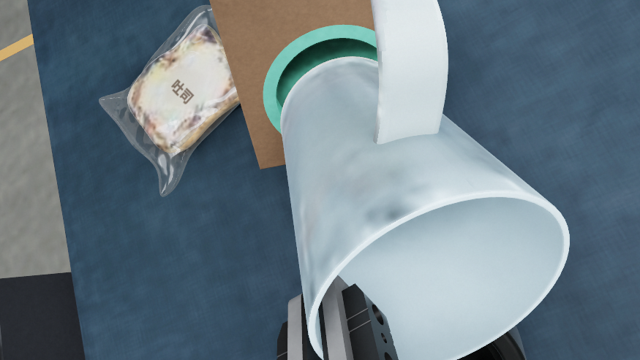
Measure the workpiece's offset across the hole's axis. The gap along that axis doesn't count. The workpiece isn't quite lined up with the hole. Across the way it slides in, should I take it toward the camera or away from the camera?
away
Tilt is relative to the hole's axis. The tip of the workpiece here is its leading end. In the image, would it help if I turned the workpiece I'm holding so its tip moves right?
Yes
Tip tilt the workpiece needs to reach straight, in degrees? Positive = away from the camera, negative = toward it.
-7.3°
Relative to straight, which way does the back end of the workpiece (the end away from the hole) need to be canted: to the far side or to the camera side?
Far side
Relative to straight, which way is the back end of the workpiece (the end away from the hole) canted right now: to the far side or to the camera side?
Camera side
